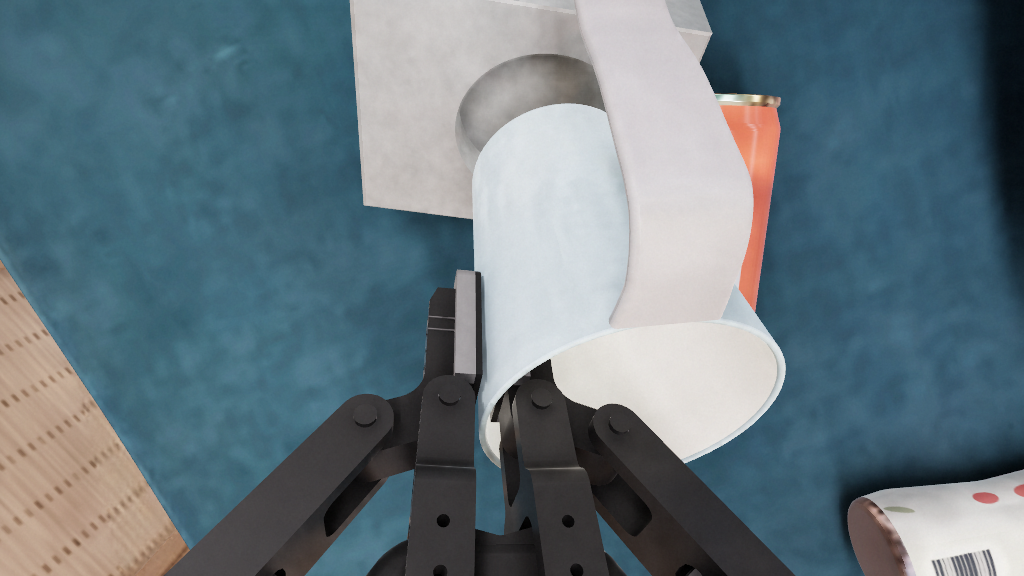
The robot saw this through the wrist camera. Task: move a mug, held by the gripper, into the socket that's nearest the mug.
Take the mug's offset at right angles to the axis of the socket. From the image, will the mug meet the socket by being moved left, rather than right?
Yes
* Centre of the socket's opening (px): (542, 136)
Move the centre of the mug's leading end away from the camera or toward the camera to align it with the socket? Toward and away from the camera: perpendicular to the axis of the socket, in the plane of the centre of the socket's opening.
Toward
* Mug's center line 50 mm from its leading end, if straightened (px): (556, 276)
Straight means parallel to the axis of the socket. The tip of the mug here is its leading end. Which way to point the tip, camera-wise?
Toward the camera.
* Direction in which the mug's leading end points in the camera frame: [-0.15, -0.73, 0.67]
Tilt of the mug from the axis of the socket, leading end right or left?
Left
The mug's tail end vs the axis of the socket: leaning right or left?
Right
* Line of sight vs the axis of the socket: 36°
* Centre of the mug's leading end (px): (554, 176)
